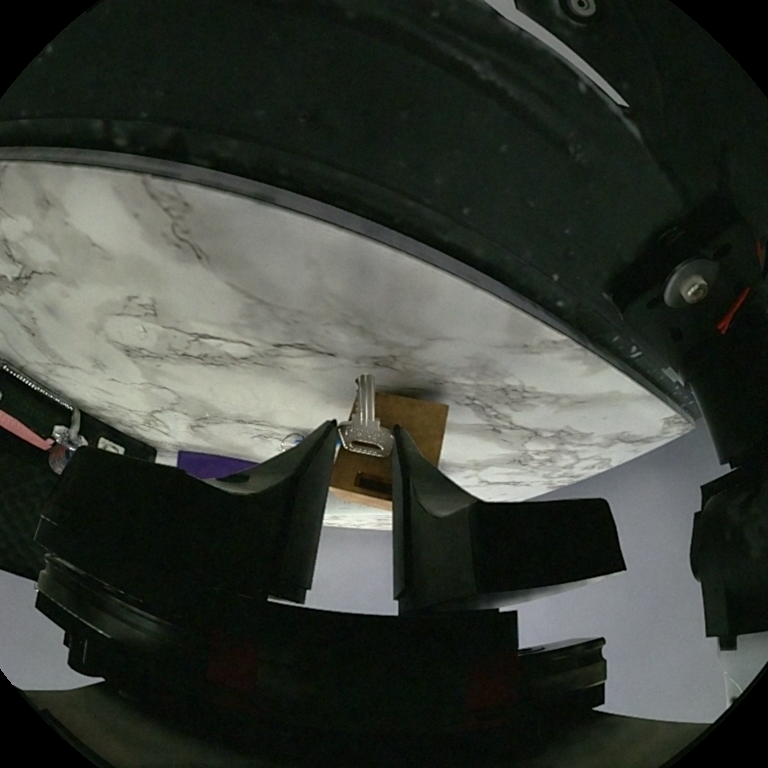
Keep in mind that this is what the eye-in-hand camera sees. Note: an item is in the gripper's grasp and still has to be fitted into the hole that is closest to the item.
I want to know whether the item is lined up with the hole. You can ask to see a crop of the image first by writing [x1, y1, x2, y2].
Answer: [280, 330, 470, 520]
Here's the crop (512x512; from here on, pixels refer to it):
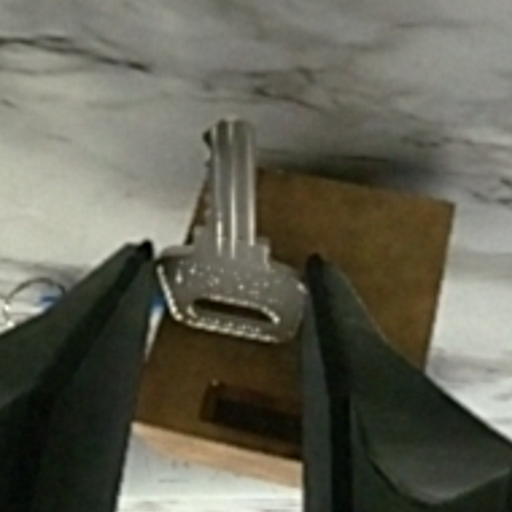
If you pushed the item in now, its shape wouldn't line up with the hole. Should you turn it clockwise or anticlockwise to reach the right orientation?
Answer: Turn it clockwise.
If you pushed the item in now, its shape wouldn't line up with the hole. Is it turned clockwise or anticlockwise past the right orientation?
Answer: It's turned anticlockwise past it.
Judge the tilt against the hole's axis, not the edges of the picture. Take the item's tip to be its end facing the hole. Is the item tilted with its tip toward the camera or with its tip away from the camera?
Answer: It's tilted 11° with its tip toward the camera.
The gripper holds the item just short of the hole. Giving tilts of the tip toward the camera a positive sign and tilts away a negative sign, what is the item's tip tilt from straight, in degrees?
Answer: +11°
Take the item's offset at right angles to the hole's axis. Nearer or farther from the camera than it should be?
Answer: farther
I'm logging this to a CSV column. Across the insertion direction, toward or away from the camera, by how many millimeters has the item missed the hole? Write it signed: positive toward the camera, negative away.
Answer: -16.9
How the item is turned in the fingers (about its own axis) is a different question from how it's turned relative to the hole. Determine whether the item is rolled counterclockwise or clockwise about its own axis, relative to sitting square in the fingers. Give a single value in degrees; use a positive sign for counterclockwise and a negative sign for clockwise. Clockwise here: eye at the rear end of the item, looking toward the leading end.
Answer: -9
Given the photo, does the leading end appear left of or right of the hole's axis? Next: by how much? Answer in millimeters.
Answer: left, 3.7 mm
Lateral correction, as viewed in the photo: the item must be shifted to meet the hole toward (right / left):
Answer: Right
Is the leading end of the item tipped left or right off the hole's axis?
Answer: left
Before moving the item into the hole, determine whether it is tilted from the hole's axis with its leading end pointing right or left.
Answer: left
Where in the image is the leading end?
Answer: [233, 329]
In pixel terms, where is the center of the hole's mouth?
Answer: [285, 419]
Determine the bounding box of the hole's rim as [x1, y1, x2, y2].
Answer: [196, 379, 376, 458]
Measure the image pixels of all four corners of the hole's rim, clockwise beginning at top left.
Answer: [208, 379], [376, 416], [366, 458], [196, 420]
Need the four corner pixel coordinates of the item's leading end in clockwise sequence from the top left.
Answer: [178, 313], [291, 336], [289, 345], [175, 322]
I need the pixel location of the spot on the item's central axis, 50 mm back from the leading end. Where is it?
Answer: [228, 124]
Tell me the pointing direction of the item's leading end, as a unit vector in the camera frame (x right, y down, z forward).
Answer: [-0.03, 0.71, 0.70]
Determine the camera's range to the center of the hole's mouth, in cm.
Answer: 16.1 cm
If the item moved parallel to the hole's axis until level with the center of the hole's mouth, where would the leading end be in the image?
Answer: [237, 342]
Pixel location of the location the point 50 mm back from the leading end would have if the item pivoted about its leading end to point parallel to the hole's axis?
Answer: [185, 196]
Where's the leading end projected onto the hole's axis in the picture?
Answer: [282, 409]
